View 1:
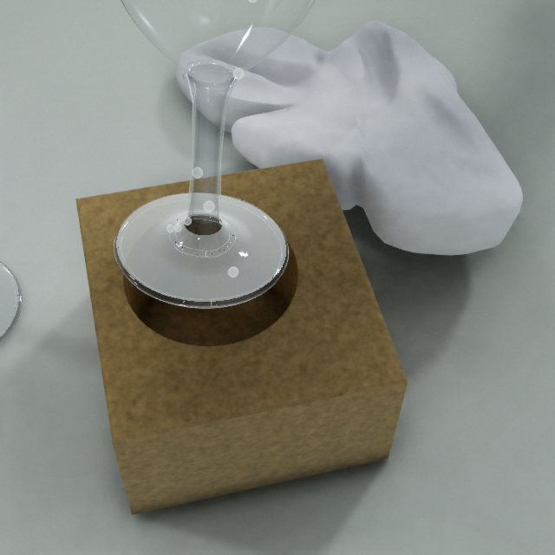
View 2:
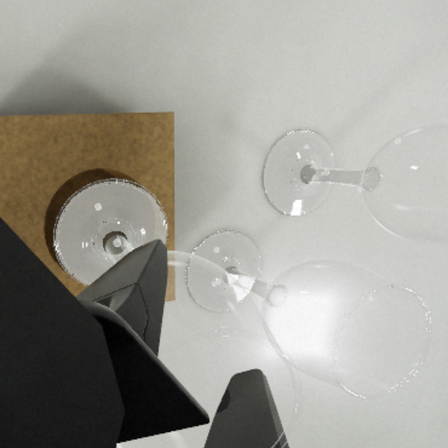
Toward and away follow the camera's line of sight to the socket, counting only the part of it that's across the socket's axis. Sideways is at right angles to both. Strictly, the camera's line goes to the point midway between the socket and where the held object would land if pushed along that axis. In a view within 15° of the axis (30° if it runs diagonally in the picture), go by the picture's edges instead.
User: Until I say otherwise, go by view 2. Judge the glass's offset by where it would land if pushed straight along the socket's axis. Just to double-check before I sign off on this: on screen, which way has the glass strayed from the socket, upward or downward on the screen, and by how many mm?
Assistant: Downward, 1.2 mm
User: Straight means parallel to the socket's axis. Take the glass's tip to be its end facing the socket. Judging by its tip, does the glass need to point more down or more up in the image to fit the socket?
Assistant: down
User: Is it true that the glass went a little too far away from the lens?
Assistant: Yes
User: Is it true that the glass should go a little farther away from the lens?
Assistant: No
